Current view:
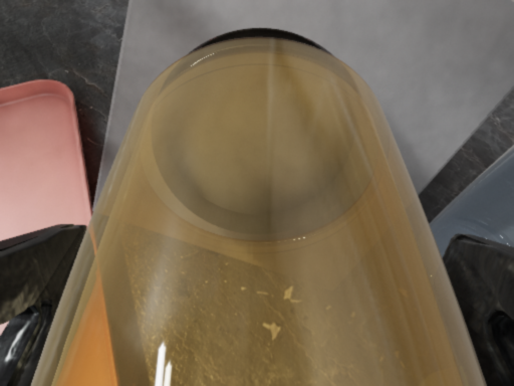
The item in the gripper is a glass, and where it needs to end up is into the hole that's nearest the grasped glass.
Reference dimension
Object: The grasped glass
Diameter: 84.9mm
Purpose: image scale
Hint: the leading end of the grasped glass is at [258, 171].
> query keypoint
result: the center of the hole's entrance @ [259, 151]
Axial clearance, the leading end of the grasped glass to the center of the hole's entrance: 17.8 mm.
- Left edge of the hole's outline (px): [153, 151]
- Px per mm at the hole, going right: 2.5
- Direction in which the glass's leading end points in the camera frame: [0.00, -0.70, 0.72]
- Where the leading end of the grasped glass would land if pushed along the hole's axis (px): [258, 150]
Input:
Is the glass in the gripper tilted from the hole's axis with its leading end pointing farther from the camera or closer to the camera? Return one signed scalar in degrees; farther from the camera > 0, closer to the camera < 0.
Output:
-13
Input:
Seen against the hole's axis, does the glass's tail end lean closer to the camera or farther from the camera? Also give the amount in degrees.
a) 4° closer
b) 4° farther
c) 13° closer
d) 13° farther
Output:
d
